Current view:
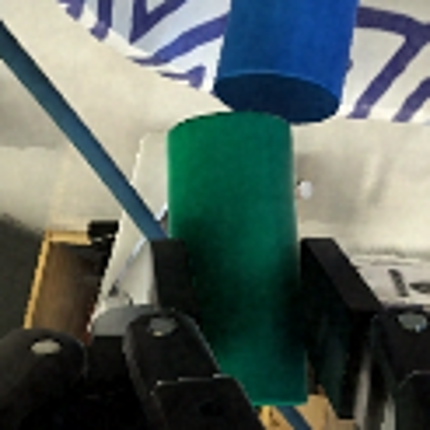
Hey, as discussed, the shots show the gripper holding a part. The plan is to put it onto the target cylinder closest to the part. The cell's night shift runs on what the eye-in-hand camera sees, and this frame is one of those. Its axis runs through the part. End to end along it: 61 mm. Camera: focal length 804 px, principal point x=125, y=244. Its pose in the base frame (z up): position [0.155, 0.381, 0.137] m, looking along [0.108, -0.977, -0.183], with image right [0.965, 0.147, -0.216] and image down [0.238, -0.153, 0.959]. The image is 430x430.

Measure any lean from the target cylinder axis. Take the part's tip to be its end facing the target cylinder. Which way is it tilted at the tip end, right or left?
left
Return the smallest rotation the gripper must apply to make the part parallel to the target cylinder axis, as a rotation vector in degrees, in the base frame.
[3, -13, 0]
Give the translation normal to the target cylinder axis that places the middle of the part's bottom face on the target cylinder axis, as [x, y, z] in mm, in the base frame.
[9.3, 0.1, 0.0]
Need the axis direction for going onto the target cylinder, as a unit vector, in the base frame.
[0.00, 0.00, -1.00]
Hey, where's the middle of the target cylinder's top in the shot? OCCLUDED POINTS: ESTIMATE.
x=275, y=101
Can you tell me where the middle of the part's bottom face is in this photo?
x=227, y=132
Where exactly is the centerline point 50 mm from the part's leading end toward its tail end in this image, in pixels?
x=238, y=355
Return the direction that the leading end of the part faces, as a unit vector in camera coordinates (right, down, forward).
[-0.02, -0.98, 0.21]
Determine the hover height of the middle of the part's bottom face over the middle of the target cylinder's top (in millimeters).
10.1 mm
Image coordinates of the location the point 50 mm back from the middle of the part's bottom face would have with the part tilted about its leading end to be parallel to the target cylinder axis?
x=182, y=349
